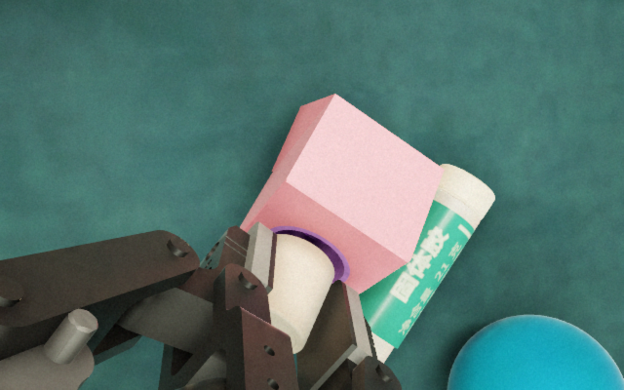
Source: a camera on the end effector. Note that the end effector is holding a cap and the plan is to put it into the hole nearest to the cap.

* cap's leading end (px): (296, 261)
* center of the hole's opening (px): (305, 257)
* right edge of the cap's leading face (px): (333, 279)
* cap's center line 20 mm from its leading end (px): (271, 313)
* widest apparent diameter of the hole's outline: 82 px
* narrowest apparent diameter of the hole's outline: 42 px
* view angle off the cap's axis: 57°
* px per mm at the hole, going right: 3.2
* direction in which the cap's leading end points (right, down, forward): [0.36, -0.69, 0.63]
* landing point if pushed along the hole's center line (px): (300, 254)
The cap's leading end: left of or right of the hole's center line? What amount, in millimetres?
left, 1.9 mm
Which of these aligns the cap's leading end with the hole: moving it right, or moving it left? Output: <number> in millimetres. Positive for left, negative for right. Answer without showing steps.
-1.9
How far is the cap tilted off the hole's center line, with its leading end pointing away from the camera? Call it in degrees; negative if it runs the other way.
3
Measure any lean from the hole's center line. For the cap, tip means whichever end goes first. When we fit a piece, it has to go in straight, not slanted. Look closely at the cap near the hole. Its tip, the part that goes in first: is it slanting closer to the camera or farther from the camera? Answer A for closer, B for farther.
B
